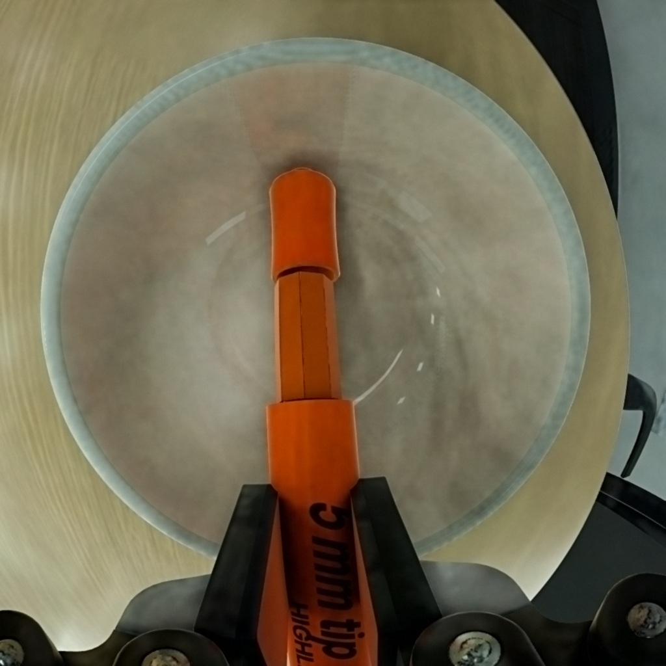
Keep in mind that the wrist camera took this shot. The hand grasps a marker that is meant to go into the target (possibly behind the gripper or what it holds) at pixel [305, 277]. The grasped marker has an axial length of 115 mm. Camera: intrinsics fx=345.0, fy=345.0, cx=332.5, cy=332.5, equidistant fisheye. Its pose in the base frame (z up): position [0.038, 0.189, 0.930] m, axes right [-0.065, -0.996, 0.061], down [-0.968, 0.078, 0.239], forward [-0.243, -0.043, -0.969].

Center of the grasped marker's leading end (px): [303, 285]
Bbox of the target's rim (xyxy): [276, 266, 334, 287]
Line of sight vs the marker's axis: 63°
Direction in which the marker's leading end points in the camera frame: [-0.07, -0.95, 0.31]
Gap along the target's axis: 5 mm
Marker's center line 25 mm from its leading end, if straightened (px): [308, 396]
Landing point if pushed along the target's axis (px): [302, 264]

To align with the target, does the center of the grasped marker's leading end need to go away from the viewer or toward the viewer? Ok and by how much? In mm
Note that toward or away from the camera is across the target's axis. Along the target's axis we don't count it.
9 mm away

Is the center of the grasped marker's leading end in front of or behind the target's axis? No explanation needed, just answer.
In front

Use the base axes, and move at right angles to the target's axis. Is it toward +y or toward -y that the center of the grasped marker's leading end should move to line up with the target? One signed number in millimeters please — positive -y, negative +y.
0

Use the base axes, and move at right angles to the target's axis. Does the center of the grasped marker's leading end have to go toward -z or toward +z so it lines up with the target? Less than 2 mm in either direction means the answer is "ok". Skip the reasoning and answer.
-z

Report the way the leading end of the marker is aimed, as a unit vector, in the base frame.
[0.84, -0.02, -0.54]

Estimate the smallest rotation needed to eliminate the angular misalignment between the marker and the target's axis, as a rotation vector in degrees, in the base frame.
[0, -6, 0]

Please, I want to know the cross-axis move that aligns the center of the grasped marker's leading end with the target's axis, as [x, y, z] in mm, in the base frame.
[-3.9, -0.3, -7.7]

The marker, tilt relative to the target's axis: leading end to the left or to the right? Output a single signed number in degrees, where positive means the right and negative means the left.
0

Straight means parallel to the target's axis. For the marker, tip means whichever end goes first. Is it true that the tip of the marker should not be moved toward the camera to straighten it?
No

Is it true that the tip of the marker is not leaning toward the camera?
Yes
